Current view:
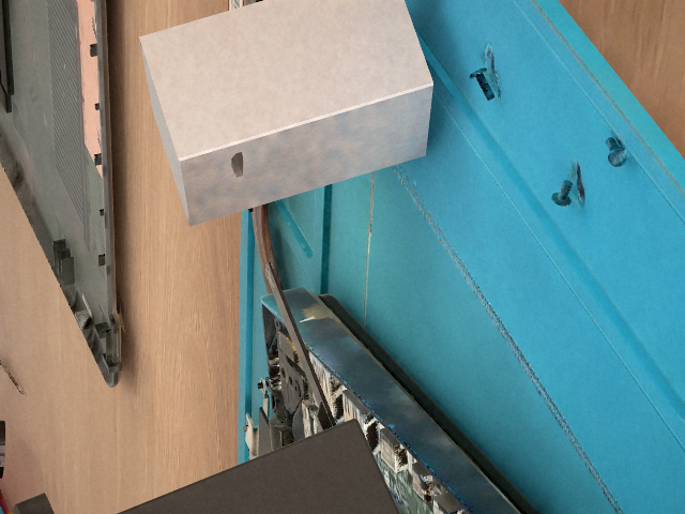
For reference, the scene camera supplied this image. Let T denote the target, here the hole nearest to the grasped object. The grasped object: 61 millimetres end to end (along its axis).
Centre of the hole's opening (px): (237, 165)
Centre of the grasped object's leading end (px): (267, 268)
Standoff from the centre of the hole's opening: 25.1 mm
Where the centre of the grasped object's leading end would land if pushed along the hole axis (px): (233, 163)
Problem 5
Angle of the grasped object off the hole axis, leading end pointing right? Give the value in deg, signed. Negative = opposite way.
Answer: -3
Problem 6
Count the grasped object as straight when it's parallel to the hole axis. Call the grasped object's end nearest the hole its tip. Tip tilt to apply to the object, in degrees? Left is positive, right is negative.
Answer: -3°
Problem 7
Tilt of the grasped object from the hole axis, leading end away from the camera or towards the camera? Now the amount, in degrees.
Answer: Towards, 5 degrees
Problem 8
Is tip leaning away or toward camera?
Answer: toward
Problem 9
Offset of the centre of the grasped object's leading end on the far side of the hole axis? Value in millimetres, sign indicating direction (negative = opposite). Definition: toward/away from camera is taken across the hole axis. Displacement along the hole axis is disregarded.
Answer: -1.8
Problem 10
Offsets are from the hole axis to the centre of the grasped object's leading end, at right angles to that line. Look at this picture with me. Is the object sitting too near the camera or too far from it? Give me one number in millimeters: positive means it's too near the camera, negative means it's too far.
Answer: +1.8 mm
